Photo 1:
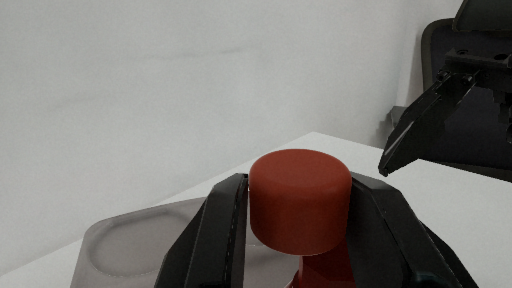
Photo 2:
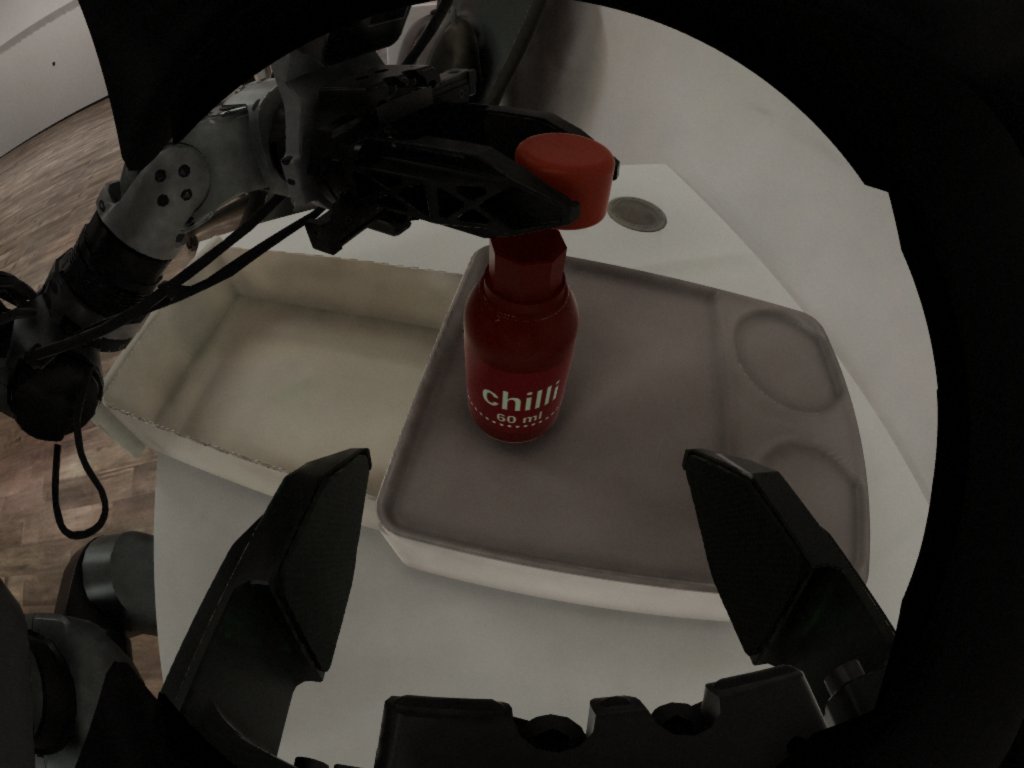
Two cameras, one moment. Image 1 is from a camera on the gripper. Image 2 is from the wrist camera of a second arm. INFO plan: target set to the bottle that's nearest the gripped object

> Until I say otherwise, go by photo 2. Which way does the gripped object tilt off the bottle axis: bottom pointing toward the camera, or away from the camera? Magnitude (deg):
Toward, 1°

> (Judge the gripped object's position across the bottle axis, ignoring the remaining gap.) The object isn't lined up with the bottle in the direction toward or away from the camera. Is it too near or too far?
Too far
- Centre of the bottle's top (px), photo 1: (338, 252)
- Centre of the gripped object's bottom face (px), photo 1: (297, 222)
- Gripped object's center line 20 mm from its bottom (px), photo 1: (299, 167)
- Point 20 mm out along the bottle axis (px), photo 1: (344, 199)
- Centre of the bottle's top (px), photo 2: (528, 241)
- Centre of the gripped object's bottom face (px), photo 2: (560, 204)
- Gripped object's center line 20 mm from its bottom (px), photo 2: (566, 149)
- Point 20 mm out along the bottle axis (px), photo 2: (533, 188)
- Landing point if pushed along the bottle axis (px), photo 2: (557, 226)
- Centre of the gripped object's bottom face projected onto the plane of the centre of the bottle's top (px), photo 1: (296, 244)
